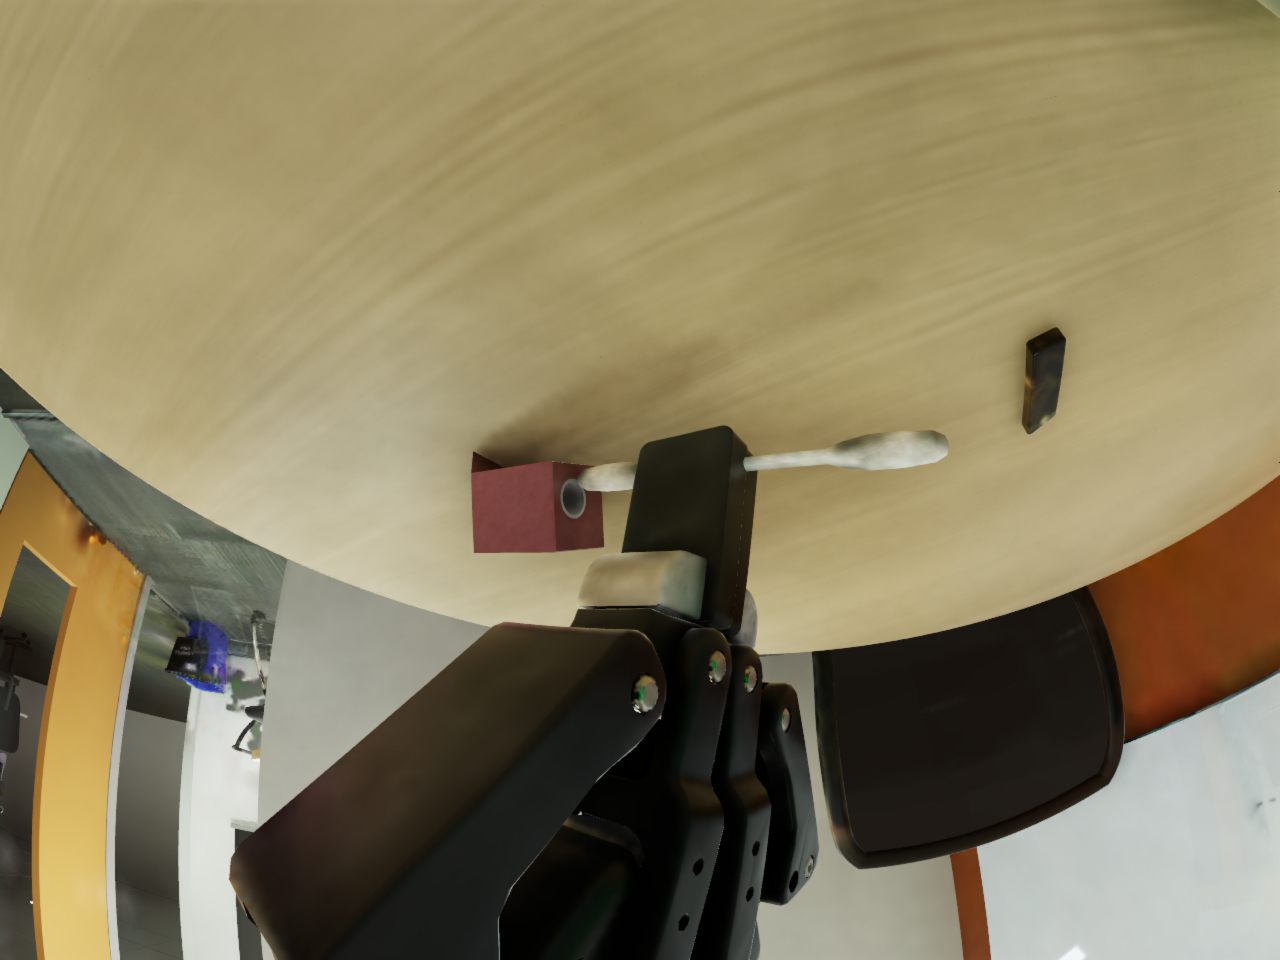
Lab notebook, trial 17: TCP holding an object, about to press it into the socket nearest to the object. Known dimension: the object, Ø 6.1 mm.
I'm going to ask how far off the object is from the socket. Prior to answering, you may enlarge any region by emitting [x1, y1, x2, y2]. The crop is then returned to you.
[530, 410, 660, 540]
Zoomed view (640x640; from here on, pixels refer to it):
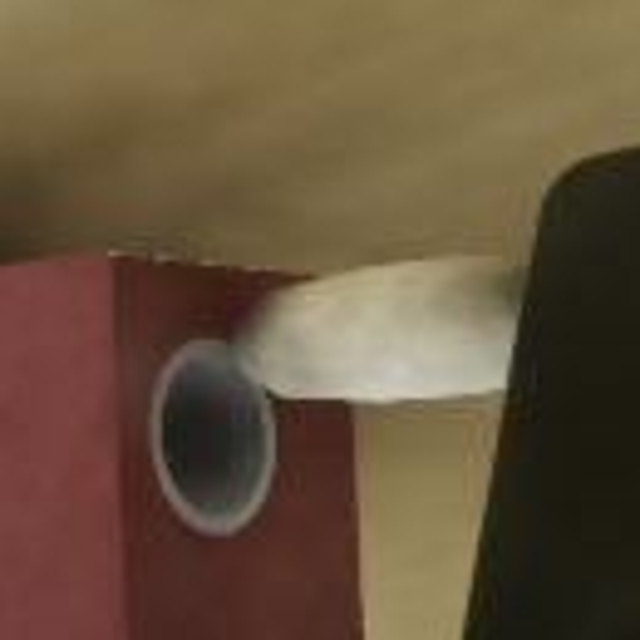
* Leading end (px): (249,346)
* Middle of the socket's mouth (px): (214,436)
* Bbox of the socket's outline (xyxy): [160, 354, 265, 517]
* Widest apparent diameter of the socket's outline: 164 px
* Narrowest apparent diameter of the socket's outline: 104 px
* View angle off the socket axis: 51°
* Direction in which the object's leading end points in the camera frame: [-0.78, 0.07, 0.62]
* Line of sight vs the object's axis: 46°
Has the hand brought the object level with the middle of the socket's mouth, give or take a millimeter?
Yes
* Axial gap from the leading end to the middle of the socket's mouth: 0.7 mm
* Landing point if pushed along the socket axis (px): (237,347)
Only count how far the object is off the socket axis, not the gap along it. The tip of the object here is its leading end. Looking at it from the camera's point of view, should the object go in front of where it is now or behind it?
front
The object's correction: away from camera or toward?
Toward the camera.
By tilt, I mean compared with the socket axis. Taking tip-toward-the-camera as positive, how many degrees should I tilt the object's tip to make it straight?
6 degrees
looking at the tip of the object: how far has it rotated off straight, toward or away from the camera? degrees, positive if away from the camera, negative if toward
+6°
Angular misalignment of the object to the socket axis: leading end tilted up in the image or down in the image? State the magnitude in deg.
Up, 1°
